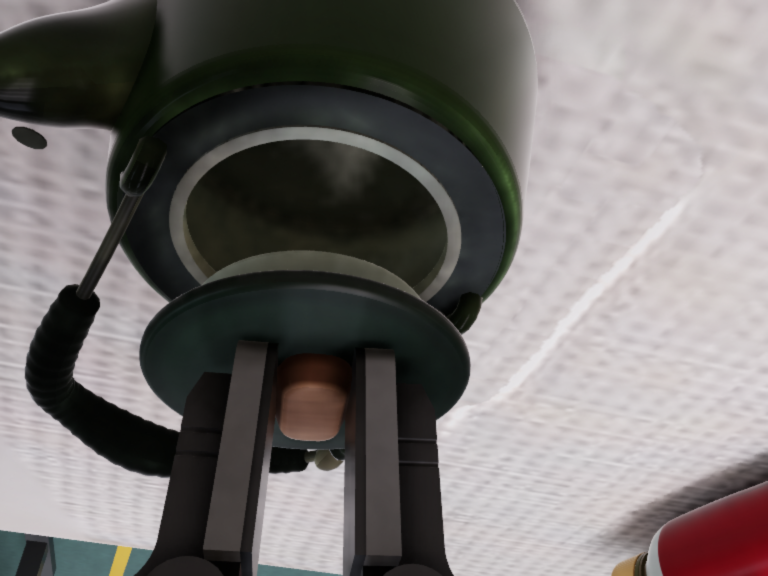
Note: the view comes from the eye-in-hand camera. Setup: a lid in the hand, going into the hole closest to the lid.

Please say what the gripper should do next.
Swing the lid's tail end 3° nearer to the camera, pivoting on its leading end. Move the lid 7 mm nearer to the camera. Then guide it straight in.
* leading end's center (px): (310, 323)
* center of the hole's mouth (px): (316, 244)
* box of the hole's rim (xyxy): [181, 139, 448, 324]
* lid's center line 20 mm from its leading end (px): (304, 413)
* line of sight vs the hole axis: 47°
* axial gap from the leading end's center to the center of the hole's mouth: 15 mm
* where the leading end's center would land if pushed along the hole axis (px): (316, 266)
